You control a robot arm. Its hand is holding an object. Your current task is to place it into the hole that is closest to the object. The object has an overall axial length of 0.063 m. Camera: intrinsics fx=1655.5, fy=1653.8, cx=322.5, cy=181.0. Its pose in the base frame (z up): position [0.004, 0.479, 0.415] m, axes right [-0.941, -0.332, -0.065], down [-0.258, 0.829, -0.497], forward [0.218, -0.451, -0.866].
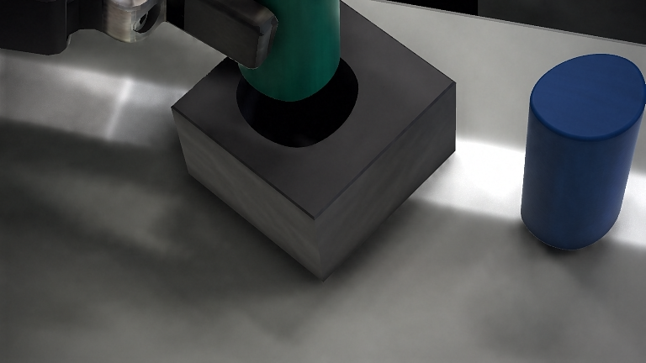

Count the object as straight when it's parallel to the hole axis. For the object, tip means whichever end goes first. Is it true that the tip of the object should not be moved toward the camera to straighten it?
Yes
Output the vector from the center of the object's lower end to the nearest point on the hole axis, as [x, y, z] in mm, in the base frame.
[-4.1, 6.0, 0.0]
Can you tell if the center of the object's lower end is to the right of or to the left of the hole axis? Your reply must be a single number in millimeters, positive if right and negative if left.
-1
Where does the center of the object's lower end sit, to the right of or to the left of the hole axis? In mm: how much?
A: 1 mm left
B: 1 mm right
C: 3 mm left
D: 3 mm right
A
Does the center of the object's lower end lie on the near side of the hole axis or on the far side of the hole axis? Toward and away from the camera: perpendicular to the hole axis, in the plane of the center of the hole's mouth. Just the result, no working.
Far side
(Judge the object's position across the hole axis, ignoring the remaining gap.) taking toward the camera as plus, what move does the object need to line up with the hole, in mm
+7 mm
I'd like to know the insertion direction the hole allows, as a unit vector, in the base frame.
[0.00, 0.00, -1.00]
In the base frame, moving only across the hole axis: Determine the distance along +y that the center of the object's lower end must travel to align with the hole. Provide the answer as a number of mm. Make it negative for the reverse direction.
6
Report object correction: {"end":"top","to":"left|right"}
{"end":"top","to":"left"}
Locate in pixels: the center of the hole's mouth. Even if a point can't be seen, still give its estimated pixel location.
[297, 94]
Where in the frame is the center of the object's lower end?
[288, 61]
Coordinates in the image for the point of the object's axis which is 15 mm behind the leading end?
[287, 26]
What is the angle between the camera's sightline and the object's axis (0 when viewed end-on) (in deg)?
38
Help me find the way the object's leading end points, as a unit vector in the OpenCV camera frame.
[0.02, 0.55, 0.83]
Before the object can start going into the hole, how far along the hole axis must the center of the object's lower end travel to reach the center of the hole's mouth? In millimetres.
6 mm
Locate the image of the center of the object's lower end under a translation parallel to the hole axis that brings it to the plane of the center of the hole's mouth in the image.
[290, 73]
